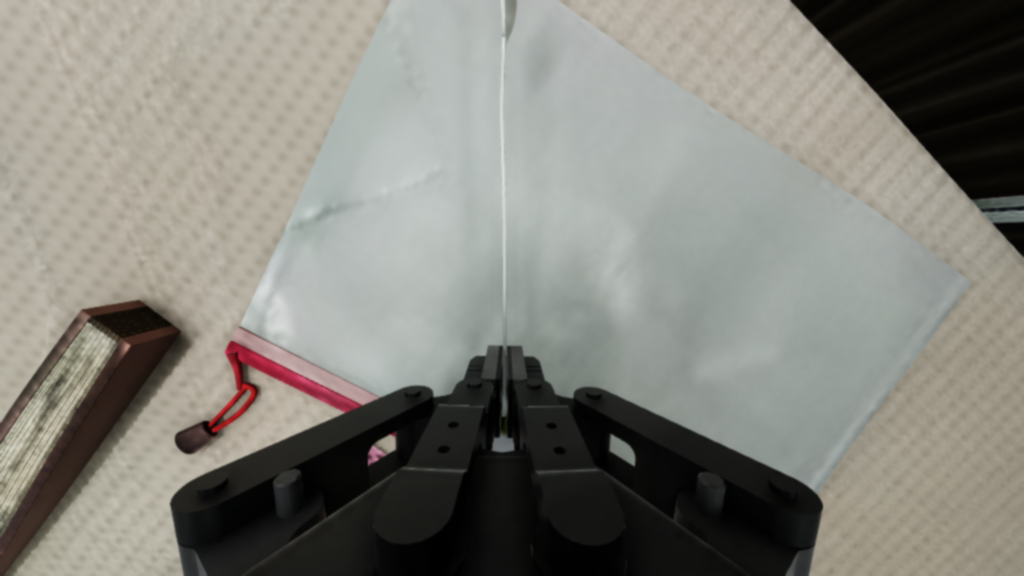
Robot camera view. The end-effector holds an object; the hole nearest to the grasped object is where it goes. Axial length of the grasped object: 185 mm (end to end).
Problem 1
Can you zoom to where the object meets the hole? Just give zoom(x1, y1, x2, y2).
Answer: zoom(460, 290, 610, 440)
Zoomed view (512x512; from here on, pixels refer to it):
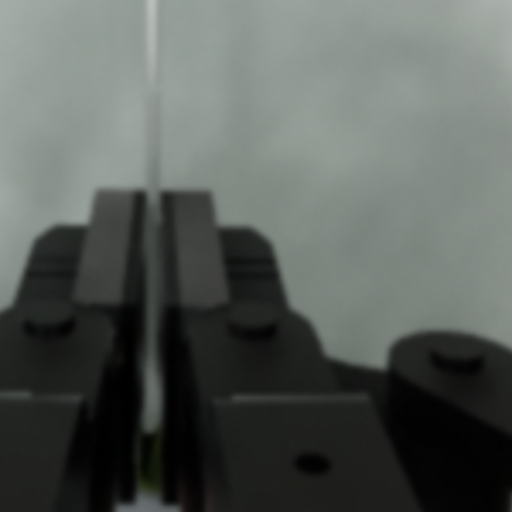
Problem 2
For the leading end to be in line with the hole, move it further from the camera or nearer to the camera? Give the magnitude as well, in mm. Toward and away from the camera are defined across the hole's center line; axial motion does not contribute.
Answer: Nearer, 2.4 mm
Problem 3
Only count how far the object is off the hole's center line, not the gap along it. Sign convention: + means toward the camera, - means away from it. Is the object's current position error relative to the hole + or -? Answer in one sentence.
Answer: The error is -.
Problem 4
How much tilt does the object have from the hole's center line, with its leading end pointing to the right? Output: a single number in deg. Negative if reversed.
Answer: +14.4
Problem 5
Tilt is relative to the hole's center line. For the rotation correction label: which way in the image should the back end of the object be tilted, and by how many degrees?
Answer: Right, 14.4°
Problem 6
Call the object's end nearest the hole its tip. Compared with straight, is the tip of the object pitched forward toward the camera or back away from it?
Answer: The tip is pitched back away from the camera.
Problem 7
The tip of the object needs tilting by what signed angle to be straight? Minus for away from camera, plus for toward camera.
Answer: +3.6°
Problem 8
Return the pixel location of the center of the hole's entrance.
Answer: (148, 454)
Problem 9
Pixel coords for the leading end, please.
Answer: (150, 428)
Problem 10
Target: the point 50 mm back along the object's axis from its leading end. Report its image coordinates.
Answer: (150, 63)
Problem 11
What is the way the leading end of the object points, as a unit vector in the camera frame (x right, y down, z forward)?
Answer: [0.00, 0.99, 0.16]
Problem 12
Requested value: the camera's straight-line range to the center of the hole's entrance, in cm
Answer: 16.9 cm
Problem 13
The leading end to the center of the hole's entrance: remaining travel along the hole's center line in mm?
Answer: 2.4 mm
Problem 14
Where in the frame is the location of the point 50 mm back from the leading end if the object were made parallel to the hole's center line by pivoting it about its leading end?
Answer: (249, 74)
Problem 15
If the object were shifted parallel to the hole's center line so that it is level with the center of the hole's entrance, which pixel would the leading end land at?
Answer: (145, 444)
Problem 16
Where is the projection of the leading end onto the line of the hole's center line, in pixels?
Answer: (152, 437)
